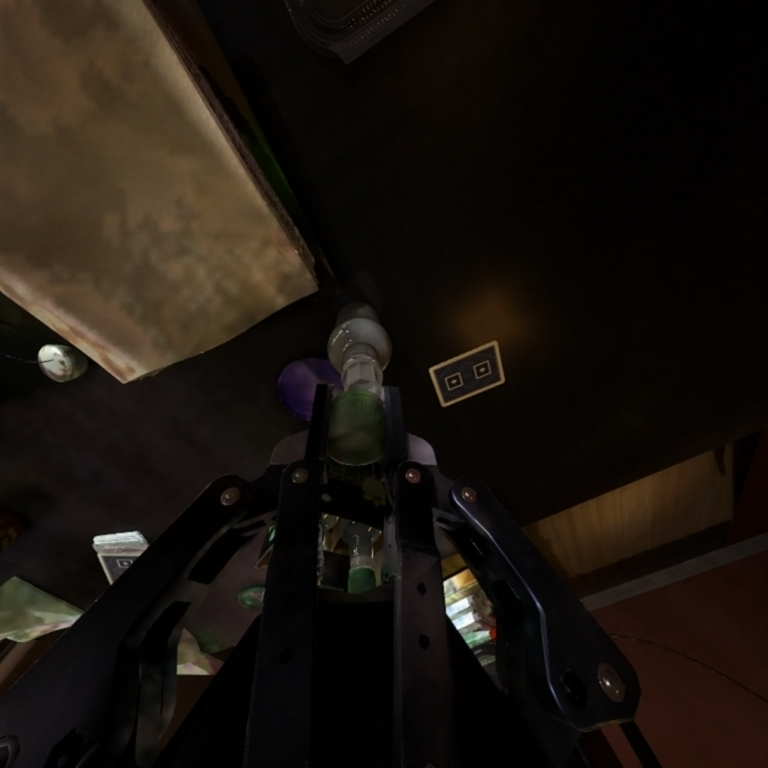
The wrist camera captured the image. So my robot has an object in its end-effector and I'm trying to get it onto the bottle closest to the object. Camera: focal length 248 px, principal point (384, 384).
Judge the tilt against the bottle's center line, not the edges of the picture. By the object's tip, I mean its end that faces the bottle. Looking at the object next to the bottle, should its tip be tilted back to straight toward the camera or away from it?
Its tip should be tilted back away from the camera.
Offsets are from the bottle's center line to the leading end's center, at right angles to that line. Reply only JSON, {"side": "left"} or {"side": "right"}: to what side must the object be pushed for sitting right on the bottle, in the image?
{"side": "right"}
